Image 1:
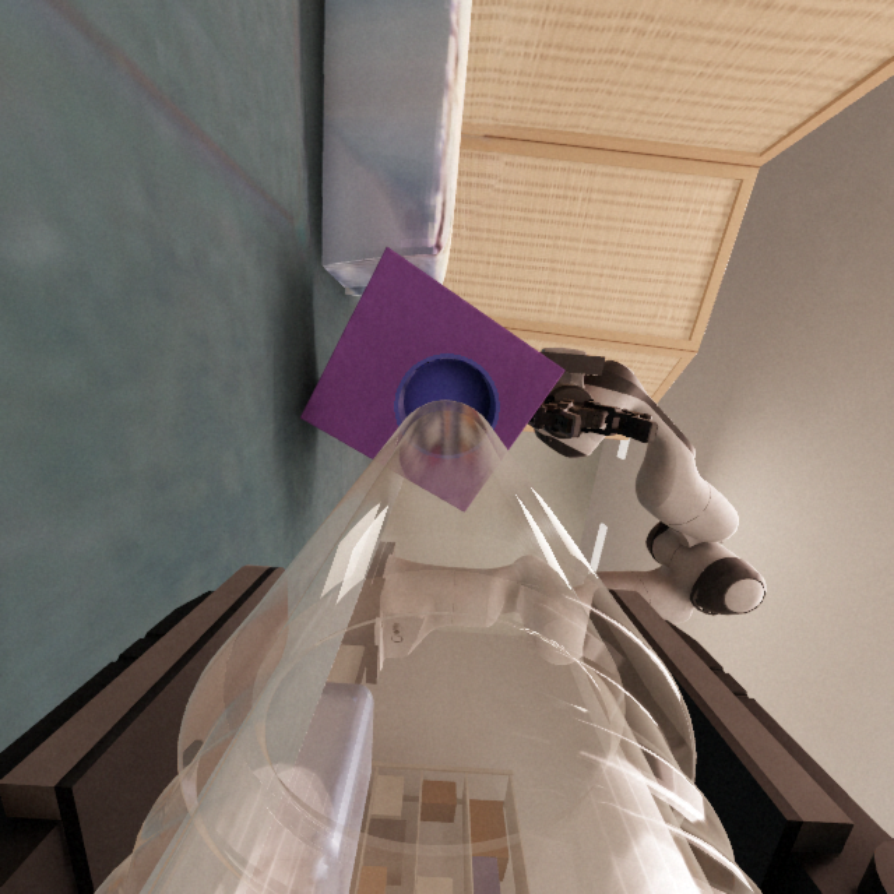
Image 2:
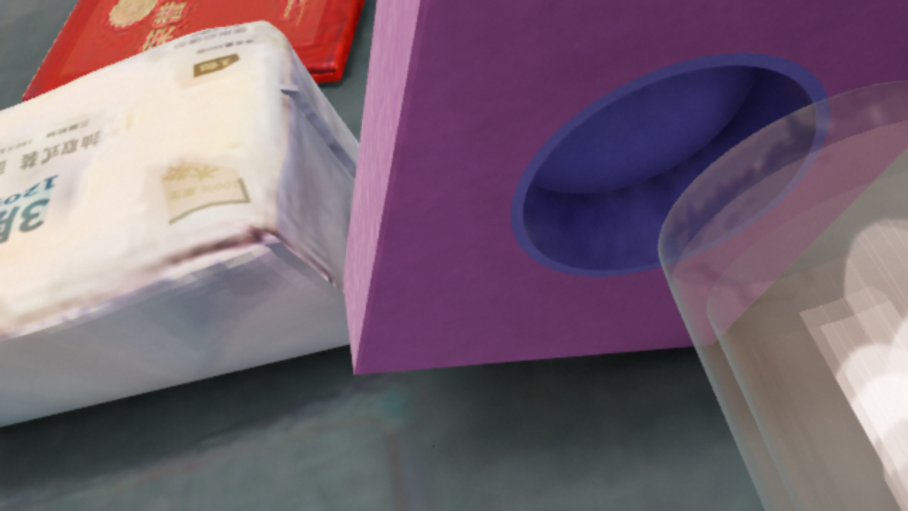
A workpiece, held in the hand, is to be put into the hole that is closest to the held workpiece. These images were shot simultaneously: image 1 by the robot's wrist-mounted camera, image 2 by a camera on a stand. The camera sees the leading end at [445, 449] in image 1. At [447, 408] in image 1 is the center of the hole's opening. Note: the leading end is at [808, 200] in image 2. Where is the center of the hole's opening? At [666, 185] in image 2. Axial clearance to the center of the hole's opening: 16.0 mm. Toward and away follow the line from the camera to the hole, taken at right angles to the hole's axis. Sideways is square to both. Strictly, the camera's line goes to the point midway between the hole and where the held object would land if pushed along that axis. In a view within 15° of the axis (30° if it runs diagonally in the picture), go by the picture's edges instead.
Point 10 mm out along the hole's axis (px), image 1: [447, 410]
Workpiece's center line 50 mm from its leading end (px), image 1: [444, 474]
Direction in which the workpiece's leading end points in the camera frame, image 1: [0.00, -0.26, 0.97]
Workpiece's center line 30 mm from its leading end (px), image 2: [884, 322]
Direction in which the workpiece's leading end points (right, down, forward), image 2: [-0.18, -0.81, 0.56]
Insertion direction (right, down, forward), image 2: [-0.19, -0.80, 0.56]
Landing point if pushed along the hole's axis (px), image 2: [774, 147]
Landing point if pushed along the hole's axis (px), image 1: [445, 443]
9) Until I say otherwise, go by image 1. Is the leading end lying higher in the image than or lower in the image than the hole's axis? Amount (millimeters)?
Lower, 25 mm
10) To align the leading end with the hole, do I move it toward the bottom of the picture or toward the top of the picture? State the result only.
Up
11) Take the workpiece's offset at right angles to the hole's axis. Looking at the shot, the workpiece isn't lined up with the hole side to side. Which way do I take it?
Right
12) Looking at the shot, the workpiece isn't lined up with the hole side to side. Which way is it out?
Left
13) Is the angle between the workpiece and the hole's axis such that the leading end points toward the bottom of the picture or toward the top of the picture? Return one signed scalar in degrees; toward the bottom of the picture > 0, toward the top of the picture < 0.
0
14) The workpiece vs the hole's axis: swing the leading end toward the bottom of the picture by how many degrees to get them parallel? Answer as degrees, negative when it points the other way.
0
